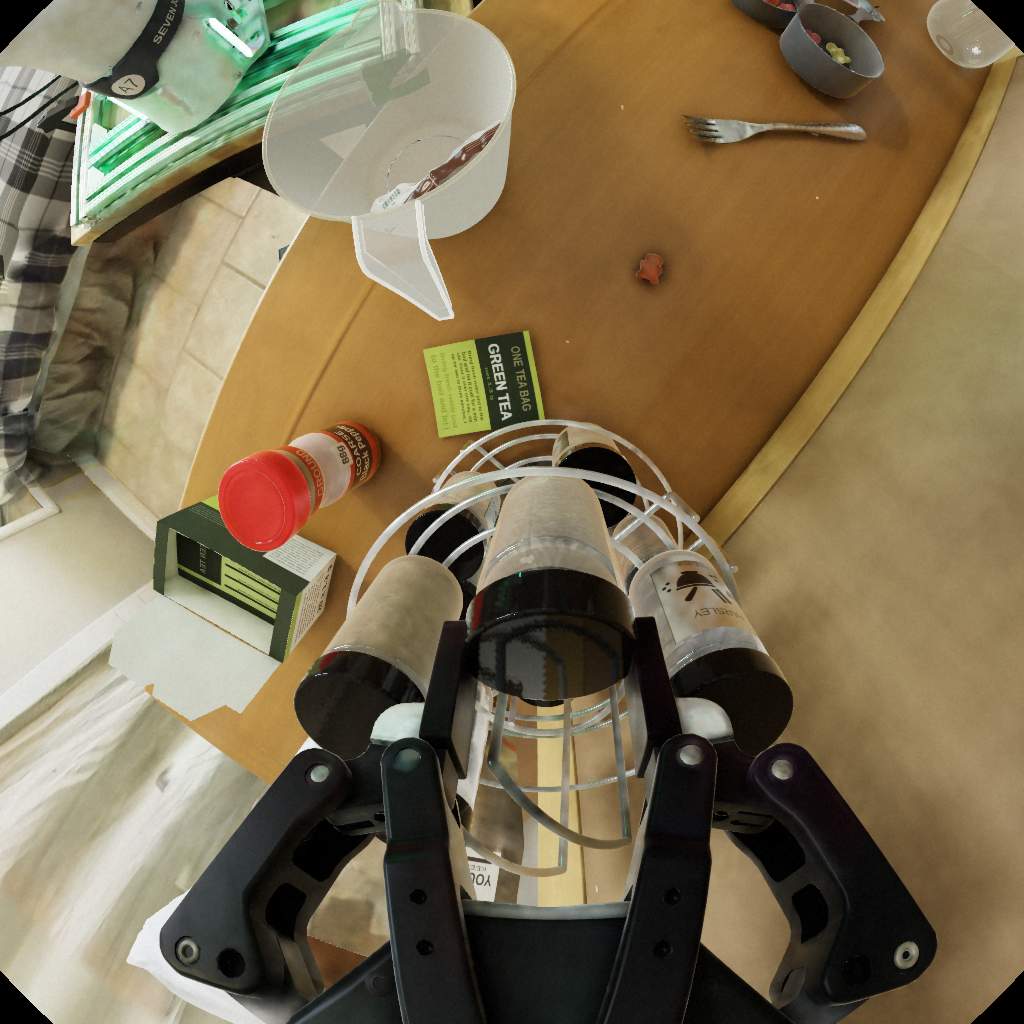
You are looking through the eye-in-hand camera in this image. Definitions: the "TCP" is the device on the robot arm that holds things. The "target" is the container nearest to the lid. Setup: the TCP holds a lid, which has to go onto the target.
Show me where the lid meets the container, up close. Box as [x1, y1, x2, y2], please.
[410, 440, 730, 760]
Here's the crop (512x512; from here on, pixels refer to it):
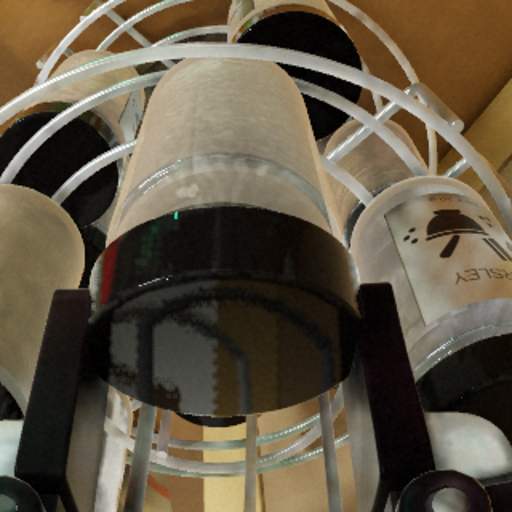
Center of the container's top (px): (224, 266)
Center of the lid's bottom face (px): (224, 293)
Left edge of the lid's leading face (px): (91, 291)
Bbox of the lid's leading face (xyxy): [91, 204, 358, 359]
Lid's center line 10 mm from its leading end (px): (225, 344)
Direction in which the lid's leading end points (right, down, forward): [0.04, -0.67, 0.74]
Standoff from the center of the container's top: 10.1 mm
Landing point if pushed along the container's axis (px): (225, 262)
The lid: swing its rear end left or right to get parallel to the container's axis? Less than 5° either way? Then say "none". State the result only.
none
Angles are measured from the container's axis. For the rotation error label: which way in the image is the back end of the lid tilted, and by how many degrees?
Right, 2°
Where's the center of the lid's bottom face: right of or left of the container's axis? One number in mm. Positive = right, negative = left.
0.2
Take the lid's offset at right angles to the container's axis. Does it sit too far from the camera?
No.
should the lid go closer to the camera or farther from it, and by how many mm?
farther from the camera, 0.9 mm
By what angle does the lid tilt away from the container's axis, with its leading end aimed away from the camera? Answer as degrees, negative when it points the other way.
-22
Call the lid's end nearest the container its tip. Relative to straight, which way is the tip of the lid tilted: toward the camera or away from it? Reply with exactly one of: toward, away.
toward
